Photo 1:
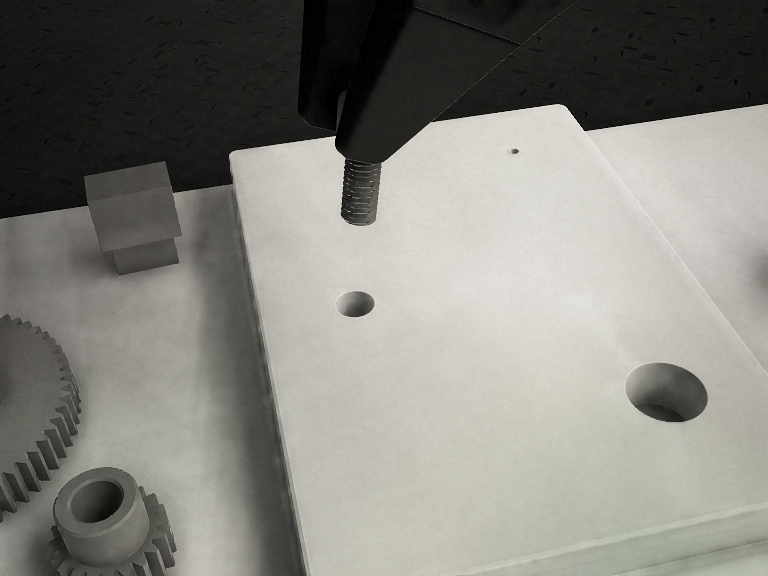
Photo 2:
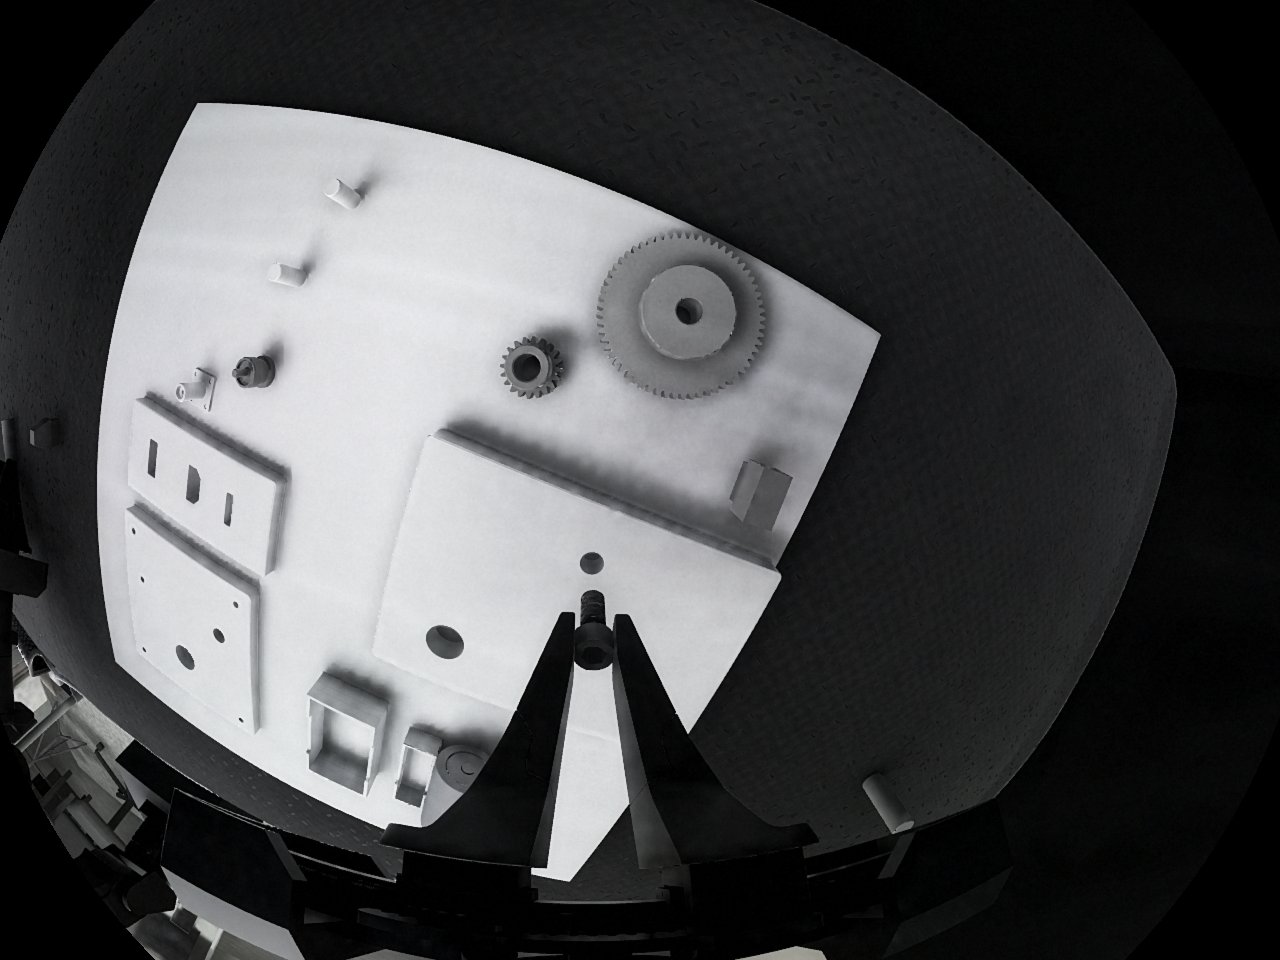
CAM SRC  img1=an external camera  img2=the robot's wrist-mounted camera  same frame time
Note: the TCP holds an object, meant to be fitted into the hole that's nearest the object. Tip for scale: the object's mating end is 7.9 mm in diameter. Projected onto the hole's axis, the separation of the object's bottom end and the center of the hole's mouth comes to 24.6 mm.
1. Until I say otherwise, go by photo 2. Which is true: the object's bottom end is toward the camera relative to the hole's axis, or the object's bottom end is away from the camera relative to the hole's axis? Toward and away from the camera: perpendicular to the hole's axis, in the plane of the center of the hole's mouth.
Away
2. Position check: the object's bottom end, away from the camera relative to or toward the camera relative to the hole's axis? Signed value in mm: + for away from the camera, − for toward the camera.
2.3
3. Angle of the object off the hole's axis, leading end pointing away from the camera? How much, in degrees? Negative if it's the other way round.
-8
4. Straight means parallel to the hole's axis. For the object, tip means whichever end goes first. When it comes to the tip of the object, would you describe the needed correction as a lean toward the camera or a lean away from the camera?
Away
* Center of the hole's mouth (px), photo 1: (354, 303)
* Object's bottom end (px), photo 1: (358, 216)
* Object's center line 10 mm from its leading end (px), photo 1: (361, 177)
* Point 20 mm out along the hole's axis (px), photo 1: (350, 237)
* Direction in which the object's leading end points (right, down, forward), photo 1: [-0.09, 0.80, 0.59]
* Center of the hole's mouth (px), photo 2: (592, 563)
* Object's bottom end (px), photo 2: (592, 598)
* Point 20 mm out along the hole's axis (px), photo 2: (592, 586)
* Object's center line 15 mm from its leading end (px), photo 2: (593, 626)
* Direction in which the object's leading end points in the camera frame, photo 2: [-0.10, -0.36, 0.93]
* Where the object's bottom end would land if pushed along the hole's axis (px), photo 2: (592, 569)
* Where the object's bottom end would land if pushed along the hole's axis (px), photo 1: (362, 299)
